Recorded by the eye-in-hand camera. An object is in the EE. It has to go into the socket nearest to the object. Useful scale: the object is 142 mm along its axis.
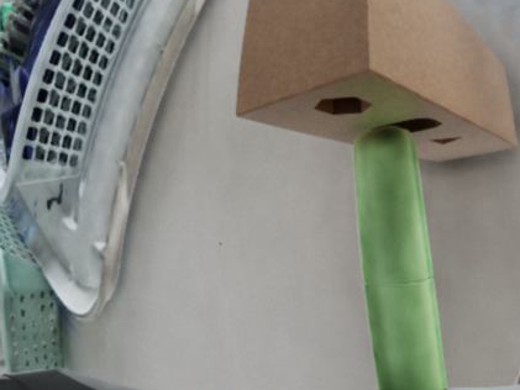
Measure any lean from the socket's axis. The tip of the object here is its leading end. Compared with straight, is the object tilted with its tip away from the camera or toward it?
It's tilted with its tip away from the camera.
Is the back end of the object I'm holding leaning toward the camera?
Yes.
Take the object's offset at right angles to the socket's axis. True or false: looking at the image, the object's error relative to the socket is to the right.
False
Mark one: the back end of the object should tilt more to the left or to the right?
left
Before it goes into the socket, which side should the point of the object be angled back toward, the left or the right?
It should be angled back toward the right.
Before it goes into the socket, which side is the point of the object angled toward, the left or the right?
It's angled toward the left.
